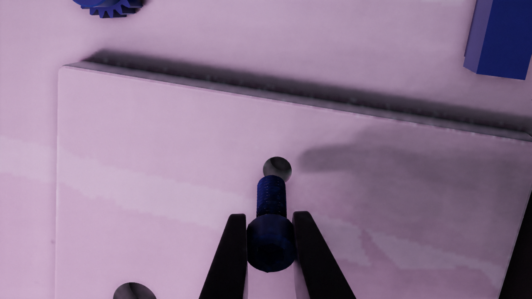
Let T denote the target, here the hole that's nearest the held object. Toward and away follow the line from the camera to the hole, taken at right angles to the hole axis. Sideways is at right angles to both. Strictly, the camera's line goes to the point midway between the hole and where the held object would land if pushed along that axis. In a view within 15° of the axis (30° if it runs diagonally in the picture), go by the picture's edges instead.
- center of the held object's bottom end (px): [271, 185]
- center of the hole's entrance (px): [277, 170]
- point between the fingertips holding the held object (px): [264, 221]
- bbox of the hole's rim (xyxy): [263, 156, 291, 184]
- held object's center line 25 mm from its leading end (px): [271, 244]
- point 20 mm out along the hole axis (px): [267, 192]
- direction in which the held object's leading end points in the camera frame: [0.01, -0.53, 0.85]
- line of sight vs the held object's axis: 36°
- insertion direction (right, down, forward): [0.16, -0.27, 0.95]
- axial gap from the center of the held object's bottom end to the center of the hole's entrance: 12 mm
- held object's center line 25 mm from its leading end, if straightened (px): [256, 219]
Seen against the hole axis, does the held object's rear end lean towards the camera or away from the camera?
away
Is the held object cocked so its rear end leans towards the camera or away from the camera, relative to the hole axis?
away
